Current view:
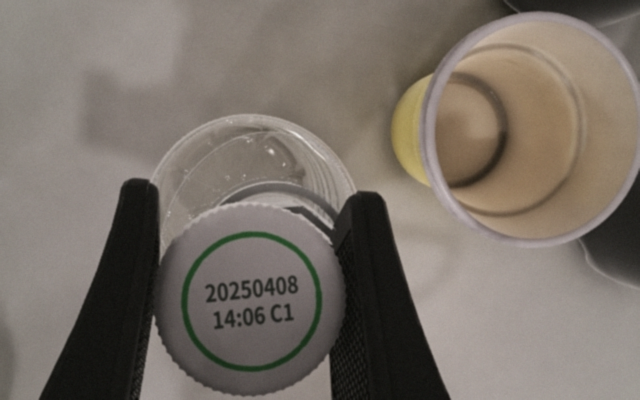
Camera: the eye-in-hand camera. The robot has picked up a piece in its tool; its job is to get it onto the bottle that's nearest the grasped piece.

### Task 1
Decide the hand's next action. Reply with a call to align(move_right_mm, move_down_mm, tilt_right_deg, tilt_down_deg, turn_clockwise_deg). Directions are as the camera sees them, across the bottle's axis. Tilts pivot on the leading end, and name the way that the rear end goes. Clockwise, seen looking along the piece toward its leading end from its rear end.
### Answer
align(6.7, -2.1, 0, 5, 0)
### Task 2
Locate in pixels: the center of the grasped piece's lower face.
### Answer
(246, 290)
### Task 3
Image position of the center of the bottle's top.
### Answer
(282, 273)
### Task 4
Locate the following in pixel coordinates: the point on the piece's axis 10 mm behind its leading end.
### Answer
(250, 298)
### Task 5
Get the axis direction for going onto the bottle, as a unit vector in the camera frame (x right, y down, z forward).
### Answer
[-0.17, -0.09, 0.98]
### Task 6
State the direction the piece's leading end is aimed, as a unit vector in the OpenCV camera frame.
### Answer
[-0.17, -0.01, 0.99]
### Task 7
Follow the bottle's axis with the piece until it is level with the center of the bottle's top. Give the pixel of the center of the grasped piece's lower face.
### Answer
(245, 286)
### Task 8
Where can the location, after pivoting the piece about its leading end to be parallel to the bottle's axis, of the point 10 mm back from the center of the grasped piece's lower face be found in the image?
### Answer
(250, 303)
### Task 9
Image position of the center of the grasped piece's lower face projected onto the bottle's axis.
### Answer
(284, 277)
